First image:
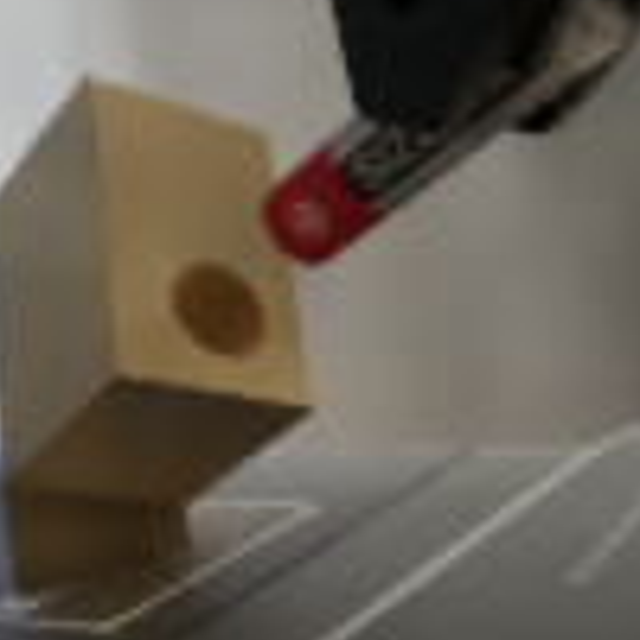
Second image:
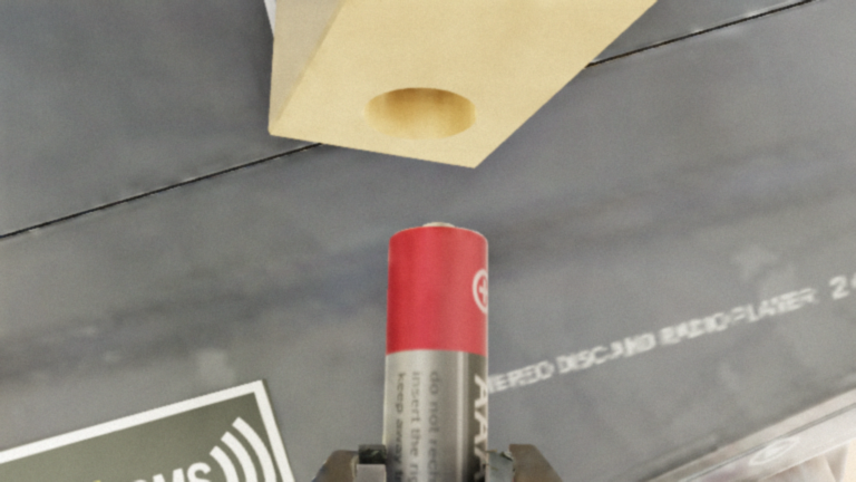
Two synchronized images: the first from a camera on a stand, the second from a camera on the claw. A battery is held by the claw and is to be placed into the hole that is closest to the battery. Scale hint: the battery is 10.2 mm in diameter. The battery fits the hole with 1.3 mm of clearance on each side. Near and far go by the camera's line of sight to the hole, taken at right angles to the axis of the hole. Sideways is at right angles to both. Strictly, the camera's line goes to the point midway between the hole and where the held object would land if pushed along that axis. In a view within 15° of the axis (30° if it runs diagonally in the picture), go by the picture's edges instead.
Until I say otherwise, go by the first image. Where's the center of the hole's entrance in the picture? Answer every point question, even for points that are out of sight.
[219, 309]
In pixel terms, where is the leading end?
[291, 231]
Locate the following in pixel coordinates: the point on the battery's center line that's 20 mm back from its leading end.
[408, 137]
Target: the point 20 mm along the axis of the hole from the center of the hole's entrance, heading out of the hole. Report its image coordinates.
[319, 219]
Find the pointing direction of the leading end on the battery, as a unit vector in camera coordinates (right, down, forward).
[-0.61, 0.37, 0.70]
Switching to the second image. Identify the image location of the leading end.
[438, 226]
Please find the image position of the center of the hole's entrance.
[420, 115]
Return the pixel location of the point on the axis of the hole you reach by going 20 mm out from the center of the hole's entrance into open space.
[418, 288]
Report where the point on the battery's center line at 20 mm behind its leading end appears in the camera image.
[435, 420]
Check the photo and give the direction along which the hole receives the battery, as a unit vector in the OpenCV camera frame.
[0.00, -0.94, 0.33]
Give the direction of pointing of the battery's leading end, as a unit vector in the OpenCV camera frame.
[0.02, -0.96, 0.27]
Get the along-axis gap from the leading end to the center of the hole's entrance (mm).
13.9 mm
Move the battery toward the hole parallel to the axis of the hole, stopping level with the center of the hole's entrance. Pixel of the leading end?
[438, 106]
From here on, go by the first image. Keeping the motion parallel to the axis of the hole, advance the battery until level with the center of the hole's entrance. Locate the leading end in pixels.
[225, 292]
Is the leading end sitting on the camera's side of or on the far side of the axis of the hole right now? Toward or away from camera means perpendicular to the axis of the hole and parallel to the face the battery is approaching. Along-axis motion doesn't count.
far side
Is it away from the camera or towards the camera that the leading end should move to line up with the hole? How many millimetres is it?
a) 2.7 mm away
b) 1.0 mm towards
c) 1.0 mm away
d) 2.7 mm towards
d
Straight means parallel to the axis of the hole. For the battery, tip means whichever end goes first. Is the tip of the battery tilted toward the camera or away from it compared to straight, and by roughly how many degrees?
Away from the camera, 2.2°
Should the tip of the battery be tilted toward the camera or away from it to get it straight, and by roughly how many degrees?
Toward the camera, 2.2°
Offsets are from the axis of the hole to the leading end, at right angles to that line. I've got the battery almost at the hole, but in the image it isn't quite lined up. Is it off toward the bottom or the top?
top
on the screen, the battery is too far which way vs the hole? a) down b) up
b
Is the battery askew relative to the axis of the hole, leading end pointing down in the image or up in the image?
up
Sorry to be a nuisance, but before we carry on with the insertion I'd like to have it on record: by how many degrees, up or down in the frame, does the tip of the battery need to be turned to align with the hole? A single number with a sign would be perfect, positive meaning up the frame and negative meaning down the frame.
-2.9°
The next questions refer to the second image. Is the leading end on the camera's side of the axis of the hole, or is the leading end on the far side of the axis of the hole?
camera's side
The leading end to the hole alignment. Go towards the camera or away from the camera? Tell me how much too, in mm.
away, 2.0 mm
